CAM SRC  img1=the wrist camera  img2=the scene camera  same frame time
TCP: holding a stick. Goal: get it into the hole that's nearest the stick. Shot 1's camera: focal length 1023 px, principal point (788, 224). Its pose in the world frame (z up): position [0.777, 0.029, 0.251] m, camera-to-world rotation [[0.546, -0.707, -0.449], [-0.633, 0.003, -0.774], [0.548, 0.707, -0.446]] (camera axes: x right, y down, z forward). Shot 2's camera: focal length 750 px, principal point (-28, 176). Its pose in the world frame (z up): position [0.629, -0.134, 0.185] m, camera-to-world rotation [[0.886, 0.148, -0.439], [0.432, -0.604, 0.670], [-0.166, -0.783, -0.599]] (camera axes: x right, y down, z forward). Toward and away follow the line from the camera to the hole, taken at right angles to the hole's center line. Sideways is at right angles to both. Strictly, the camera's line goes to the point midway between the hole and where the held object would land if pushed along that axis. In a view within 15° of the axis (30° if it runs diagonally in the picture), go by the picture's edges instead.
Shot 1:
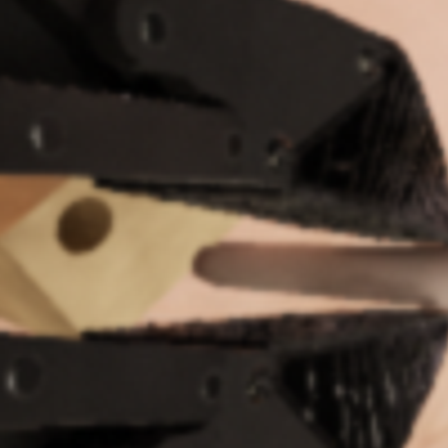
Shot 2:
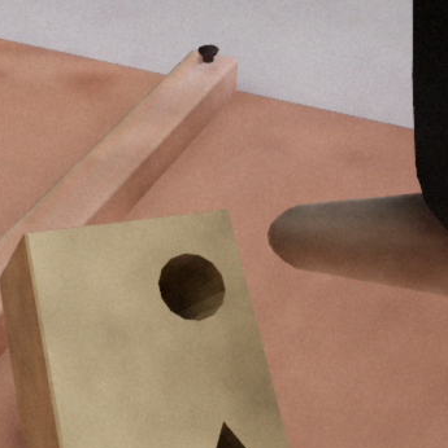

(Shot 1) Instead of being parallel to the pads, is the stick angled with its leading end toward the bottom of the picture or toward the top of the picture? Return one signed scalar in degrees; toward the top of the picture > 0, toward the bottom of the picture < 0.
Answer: 0
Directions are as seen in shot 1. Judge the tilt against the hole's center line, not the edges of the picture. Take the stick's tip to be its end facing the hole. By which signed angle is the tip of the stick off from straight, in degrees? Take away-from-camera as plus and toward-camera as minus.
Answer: -7°
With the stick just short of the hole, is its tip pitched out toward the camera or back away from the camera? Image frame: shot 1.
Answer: Out toward the camera
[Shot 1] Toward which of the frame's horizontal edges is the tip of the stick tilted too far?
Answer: Toward the bottom edge
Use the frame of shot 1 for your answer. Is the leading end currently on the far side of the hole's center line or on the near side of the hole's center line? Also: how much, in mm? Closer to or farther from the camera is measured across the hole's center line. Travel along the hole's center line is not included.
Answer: near side, 3 mm
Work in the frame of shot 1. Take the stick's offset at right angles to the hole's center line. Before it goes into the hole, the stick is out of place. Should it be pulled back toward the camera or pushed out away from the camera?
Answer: Pushed out
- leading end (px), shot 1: (202, 263)
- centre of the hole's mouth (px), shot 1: (85, 225)
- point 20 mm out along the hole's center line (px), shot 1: (163, 252)
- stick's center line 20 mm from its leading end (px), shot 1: (304, 269)
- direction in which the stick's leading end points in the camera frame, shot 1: [-1.00, -0.05, 0.07]
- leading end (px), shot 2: (288, 236)
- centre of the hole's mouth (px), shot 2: (191, 286)
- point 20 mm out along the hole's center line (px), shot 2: (237, 261)
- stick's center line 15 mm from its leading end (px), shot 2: (357, 239)
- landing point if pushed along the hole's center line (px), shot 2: (204, 281)
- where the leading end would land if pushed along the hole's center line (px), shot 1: (75, 219)
